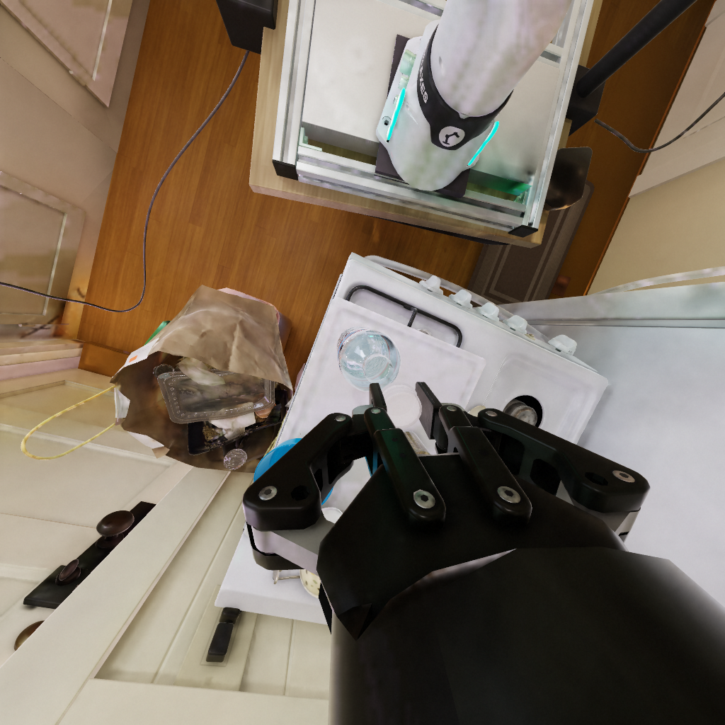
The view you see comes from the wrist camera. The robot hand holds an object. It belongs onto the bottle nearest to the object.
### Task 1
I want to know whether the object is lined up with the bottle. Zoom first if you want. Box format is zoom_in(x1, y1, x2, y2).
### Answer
zoom_in(350, 330, 460, 440)
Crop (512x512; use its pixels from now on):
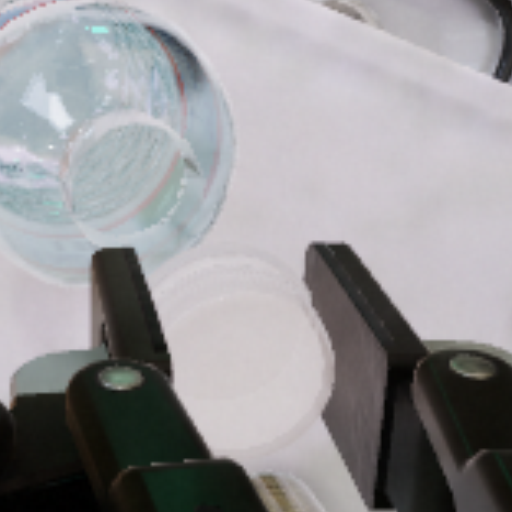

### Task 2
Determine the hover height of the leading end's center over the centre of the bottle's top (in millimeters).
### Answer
35.5 mm

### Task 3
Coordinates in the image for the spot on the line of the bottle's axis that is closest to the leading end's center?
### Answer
(186,239)

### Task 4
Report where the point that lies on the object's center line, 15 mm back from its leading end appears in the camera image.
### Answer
(240,381)

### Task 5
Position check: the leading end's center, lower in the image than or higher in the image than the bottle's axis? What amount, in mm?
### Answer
Lower, 14.0 mm

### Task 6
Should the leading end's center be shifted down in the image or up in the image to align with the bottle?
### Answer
Up

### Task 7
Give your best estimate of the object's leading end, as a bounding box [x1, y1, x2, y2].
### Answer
[126, 241, 314, 413]

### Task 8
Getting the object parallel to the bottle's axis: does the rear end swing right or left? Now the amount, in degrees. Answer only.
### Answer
Right, 5 degrees

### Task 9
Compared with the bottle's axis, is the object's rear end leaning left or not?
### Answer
Yes

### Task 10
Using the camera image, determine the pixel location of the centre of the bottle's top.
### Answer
(138,191)

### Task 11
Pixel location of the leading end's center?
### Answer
(220,330)

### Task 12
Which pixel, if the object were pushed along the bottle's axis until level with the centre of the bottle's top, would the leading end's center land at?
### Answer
(167,267)

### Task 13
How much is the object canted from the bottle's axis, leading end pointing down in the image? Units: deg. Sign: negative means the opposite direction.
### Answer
-9

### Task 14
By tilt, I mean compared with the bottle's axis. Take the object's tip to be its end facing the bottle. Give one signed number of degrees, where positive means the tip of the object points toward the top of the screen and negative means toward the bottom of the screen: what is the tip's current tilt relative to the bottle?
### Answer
9

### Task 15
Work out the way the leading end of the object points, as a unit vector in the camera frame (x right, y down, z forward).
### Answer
[-0.05, -0.32, 0.95]
